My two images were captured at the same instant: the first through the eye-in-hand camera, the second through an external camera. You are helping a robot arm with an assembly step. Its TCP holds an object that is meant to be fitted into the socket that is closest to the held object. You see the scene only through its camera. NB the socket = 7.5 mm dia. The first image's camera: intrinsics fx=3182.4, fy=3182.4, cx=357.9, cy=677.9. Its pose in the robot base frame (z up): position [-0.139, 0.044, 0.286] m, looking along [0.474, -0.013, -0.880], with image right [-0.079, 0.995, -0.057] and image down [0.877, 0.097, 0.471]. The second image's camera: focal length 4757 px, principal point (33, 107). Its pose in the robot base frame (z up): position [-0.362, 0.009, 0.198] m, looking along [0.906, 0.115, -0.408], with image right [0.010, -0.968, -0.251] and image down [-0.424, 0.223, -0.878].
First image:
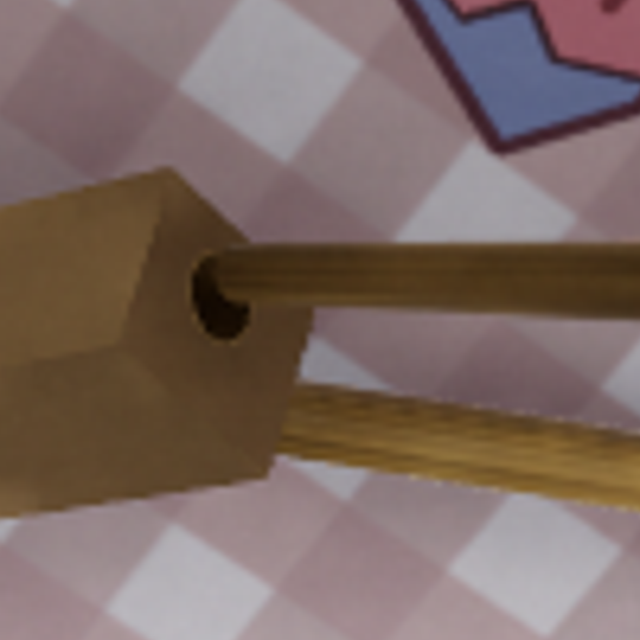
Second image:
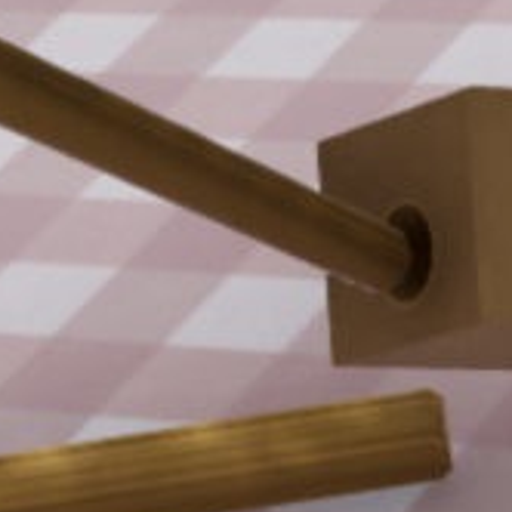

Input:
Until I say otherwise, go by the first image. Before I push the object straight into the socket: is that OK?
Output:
Not yet. Tilt the object's tail end 7° up in the image and 18° farther from the camera, pivoting on its leading end. Move the object 0.002 m down in the image. Then push it straight in.
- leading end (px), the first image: (232, 272)
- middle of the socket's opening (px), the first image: (220, 297)
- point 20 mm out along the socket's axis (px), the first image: (407, 259)
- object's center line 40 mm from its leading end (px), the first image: (532, 279)
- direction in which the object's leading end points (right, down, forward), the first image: [-0.59, -0.11, 0.80]
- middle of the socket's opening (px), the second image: (405, 253)
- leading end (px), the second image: (394, 265)
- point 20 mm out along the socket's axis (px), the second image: (179, 245)
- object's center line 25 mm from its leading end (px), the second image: (142, 148)
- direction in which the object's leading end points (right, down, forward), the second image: [0.78, 0.36, 0.52]
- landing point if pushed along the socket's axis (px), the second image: (416, 266)
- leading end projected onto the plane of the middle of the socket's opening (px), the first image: (214, 276)
